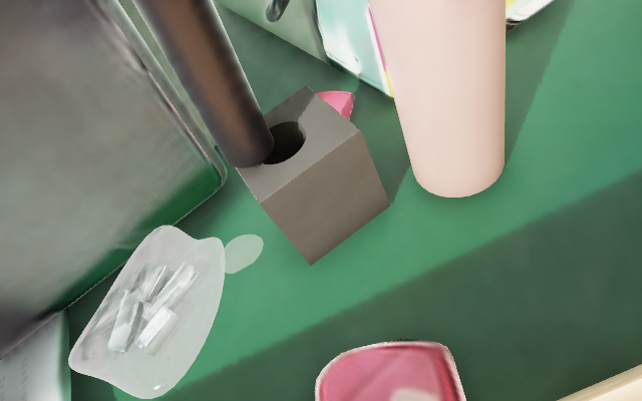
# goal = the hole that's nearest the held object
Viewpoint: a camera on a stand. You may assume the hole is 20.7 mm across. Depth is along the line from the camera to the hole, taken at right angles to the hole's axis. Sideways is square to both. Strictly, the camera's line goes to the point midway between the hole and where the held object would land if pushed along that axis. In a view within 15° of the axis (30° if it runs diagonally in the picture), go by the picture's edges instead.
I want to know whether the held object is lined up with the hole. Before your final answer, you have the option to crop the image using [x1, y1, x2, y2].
[80, 0, 330, 250]
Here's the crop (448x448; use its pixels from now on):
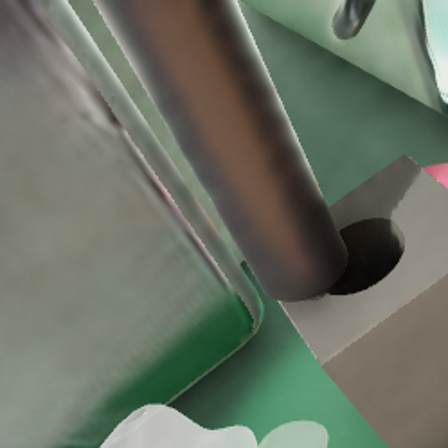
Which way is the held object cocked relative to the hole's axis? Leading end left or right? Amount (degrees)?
7° left
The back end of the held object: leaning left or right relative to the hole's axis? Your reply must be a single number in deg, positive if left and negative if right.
-7
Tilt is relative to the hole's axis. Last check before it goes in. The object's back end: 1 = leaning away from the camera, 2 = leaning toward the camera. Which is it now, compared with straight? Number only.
1
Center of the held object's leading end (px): [305, 271]
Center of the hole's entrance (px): [357, 255]
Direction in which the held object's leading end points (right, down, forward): [0.25, 0.65, 0.71]
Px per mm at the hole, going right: 5.0
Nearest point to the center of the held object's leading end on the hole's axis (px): [354, 249]
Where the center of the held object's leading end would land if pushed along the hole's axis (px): [309, 277]
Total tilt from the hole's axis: 8°
